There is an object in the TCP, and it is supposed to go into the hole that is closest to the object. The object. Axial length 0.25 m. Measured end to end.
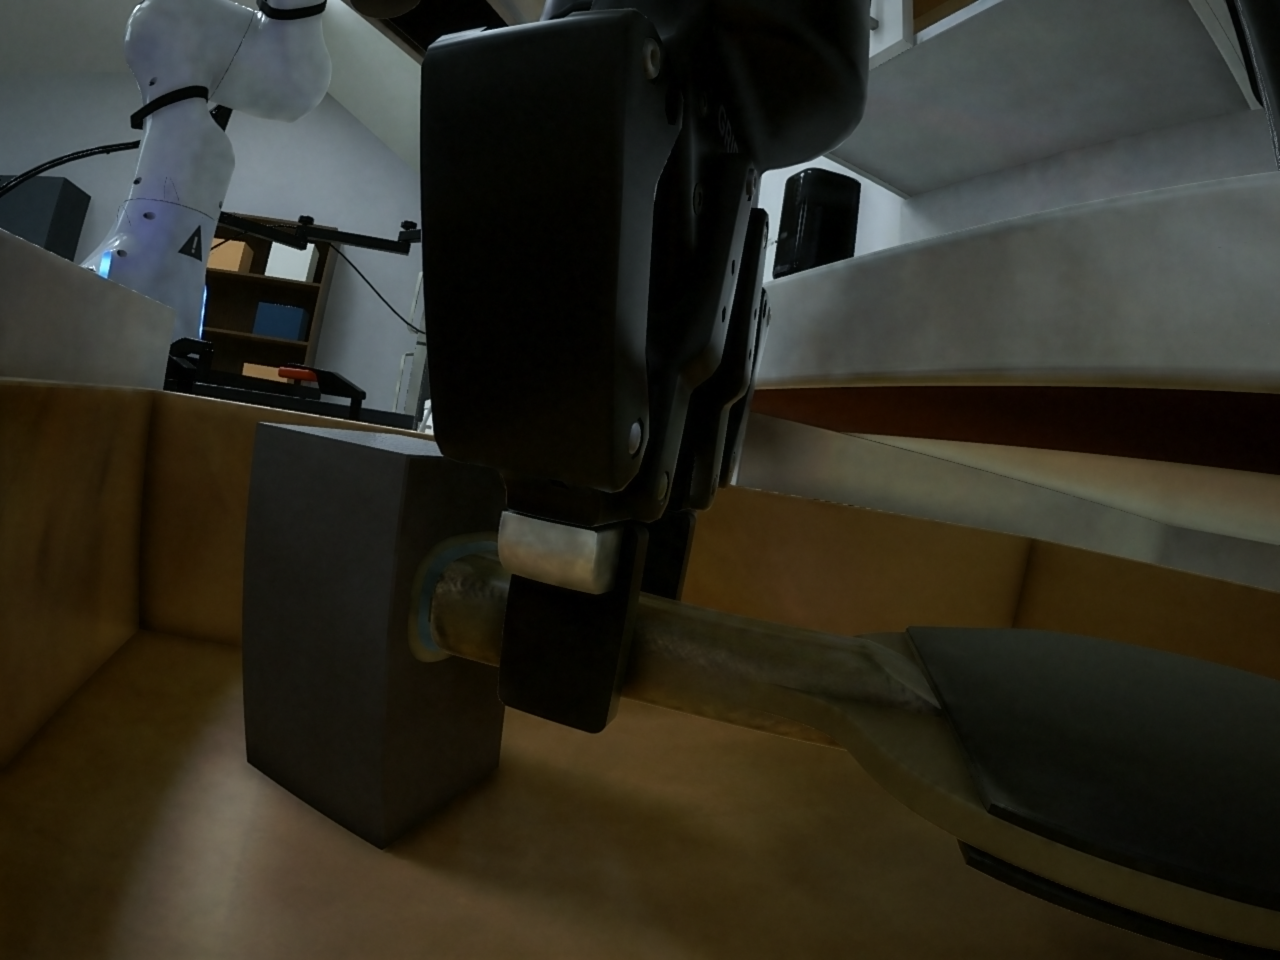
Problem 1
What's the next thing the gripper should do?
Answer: It's lined up and straight, so slide it straight in.
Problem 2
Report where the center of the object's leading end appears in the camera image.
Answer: (469, 596)
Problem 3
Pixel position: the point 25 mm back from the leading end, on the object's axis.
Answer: (567, 624)
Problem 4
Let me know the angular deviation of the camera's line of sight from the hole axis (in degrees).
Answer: 58.7
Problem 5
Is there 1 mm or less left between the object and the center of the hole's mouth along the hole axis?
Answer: Yes
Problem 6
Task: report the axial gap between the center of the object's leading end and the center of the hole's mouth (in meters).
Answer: 0.0009
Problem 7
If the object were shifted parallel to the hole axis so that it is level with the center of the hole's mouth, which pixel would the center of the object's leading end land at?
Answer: (466, 595)
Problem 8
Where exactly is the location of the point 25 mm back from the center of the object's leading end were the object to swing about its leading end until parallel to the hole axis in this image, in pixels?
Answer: (566, 626)
